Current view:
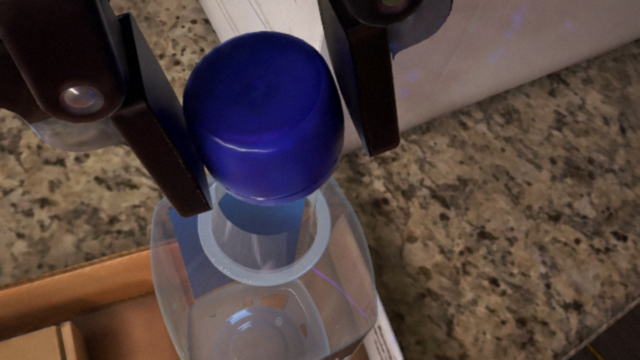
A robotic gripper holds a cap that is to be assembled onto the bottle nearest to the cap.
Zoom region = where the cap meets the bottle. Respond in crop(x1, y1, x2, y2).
crop(180, 40, 410, 270)
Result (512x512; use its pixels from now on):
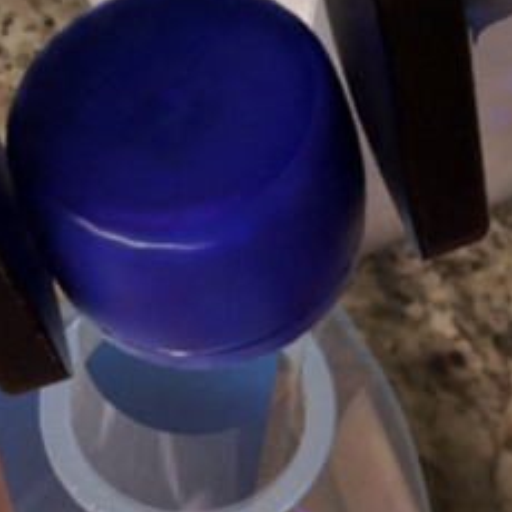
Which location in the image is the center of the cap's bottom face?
[214, 235]
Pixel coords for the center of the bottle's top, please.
[193, 329]
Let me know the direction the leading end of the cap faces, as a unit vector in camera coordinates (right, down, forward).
[0.12, 0.46, 0.88]
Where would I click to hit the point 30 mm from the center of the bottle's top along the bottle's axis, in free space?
[201, 165]
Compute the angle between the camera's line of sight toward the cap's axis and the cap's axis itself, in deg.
32°
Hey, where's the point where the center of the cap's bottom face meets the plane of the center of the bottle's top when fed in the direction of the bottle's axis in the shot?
[211, 268]
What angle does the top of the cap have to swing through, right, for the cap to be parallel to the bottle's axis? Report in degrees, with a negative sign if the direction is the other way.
12
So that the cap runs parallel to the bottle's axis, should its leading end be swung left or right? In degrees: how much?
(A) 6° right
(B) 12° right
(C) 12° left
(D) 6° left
C
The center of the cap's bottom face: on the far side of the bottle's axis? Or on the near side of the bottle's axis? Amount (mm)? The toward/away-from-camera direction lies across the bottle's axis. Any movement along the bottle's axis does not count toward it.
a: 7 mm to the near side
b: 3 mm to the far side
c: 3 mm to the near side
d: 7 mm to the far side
d
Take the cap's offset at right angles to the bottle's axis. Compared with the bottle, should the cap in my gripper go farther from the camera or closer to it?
It should go closer to the camera.
